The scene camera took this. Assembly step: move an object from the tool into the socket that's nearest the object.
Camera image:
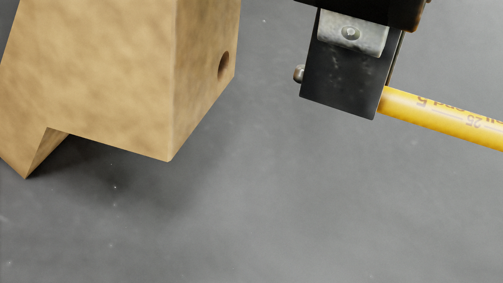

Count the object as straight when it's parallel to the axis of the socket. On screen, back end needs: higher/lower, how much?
Higher, 3°

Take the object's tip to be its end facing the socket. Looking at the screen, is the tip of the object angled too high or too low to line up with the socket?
Too high

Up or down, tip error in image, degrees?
Up 3°

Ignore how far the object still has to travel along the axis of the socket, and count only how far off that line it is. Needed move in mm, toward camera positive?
-1.7 mm

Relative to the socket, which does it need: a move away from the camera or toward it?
away

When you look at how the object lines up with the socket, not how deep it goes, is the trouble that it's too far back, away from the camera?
No

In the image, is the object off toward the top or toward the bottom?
Top

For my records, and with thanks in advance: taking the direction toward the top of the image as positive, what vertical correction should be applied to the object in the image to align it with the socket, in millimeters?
-3.5 mm

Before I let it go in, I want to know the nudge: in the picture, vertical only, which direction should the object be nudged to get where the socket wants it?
Down
